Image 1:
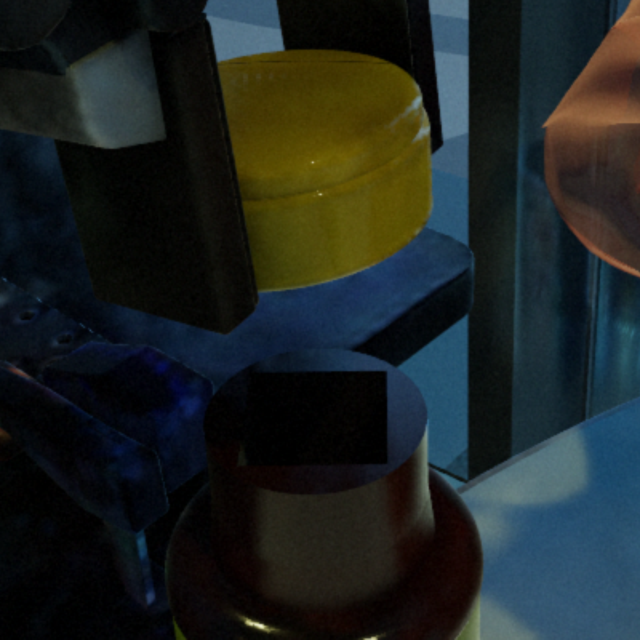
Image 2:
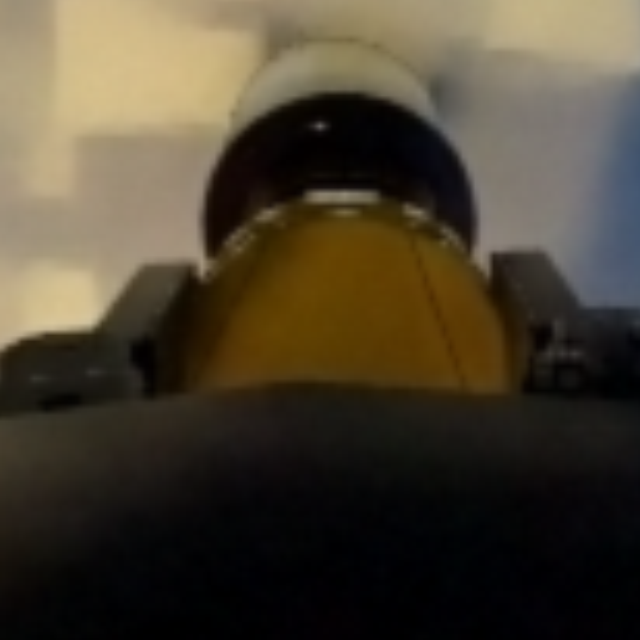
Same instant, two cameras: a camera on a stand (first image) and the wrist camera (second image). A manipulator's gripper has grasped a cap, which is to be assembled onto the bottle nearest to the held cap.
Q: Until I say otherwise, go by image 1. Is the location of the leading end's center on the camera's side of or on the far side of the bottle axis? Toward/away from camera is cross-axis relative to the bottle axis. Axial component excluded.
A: far side
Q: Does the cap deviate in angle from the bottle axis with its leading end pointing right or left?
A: right
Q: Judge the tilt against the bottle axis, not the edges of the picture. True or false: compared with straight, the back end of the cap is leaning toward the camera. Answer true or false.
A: false
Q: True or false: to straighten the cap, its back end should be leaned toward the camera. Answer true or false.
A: true
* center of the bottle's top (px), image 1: (316, 416)
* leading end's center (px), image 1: (283, 212)
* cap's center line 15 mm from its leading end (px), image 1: (268, 110)
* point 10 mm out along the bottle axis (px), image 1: (312, 361)
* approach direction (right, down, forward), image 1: [0.04, 0.88, 0.48]
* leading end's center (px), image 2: (343, 339)
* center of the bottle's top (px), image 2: (343, 275)
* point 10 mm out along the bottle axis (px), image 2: (345, 296)
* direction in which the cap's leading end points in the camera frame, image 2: [-0.06, -0.16, 0.99]
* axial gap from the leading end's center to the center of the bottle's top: 34.0 mm
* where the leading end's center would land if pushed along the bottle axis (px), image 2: (338, 259)
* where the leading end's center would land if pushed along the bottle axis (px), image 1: (298, 412)
